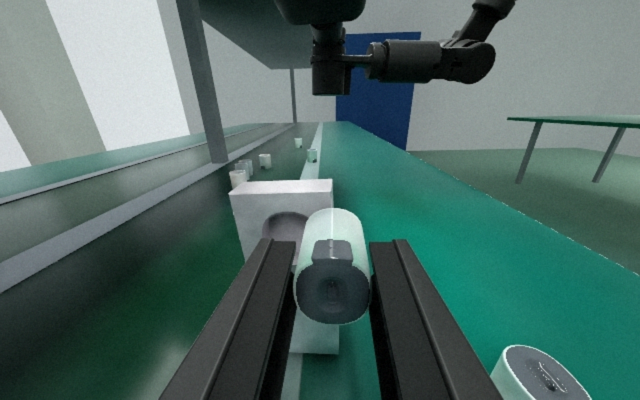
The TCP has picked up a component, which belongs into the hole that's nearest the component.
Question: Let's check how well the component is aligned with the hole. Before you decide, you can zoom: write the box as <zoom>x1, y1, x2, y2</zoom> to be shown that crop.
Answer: <zoom>240, 120, 470, 350</zoom>
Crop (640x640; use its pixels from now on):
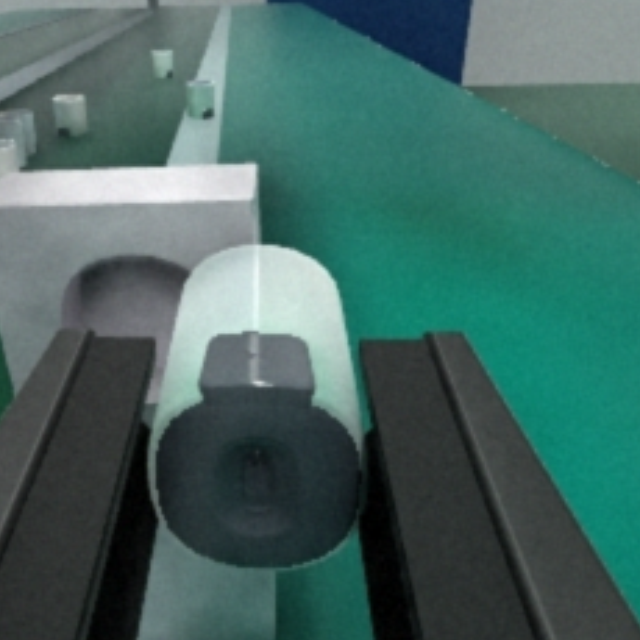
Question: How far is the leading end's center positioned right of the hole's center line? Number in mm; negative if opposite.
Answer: 19.8
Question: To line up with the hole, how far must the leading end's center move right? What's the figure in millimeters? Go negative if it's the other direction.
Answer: -19.8
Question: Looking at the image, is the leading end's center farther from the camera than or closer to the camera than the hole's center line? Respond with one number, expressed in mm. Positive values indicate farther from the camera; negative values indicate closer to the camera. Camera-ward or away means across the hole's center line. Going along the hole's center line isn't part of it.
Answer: -7.2
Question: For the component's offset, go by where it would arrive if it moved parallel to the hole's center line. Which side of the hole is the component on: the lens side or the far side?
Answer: the lens side
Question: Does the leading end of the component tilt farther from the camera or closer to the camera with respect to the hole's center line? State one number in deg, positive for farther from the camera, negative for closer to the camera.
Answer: 0
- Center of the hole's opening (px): (140, 333)
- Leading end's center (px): (260, 324)
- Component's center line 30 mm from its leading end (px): (257, 455)
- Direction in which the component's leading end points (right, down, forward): [0.07, -0.39, 0.92]
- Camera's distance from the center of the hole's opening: 10.8 cm
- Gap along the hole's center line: 0.3 mm
